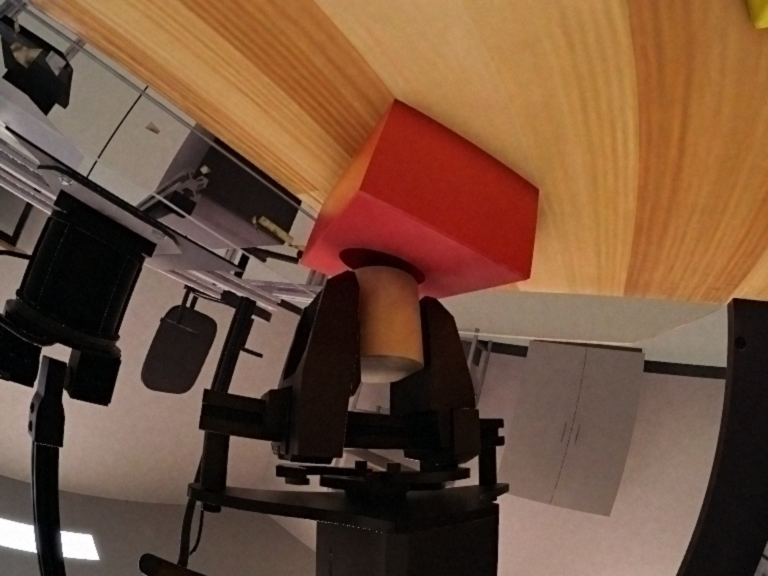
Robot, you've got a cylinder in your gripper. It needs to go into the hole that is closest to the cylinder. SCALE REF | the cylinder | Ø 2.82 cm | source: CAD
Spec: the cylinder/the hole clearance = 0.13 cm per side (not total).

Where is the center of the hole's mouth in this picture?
[381, 268]

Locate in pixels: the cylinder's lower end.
[376, 288]

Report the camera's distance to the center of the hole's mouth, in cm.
11.7 cm

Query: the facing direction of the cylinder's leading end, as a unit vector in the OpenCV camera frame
[-0.02, -0.85, 0.52]

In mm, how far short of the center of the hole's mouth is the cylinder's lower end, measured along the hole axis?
7 mm

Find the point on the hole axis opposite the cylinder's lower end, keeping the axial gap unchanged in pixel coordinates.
[376, 286]

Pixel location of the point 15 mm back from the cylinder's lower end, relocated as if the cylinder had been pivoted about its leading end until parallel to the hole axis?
[364, 330]

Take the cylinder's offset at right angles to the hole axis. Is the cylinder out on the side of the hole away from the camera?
Yes

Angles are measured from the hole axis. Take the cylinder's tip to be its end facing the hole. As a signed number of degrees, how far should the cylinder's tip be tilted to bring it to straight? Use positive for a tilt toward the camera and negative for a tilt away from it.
+18°

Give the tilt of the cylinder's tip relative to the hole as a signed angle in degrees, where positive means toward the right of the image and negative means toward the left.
-15°

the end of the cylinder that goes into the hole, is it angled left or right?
left

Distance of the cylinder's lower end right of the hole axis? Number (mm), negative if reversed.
0
